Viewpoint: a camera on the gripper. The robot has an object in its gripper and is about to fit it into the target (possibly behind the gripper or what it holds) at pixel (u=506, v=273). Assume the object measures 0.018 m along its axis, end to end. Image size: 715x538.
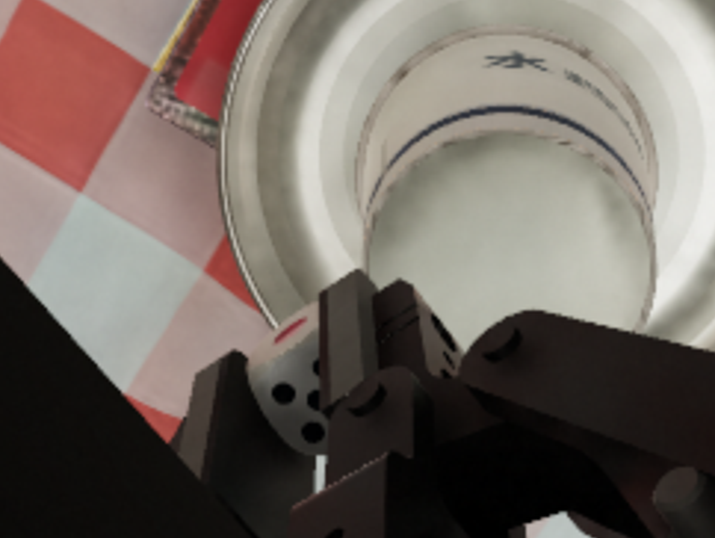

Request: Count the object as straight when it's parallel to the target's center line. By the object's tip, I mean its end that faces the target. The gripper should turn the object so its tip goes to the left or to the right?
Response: So the tip goes to the right.
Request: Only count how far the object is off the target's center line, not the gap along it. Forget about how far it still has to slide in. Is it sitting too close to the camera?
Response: No
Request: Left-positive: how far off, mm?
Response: 27 mm
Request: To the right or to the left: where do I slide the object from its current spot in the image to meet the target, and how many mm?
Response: To the right, 27 mm
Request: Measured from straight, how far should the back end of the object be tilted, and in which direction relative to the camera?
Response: 3°, toward the camera
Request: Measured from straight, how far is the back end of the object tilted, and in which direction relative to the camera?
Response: 3°, away from the camera
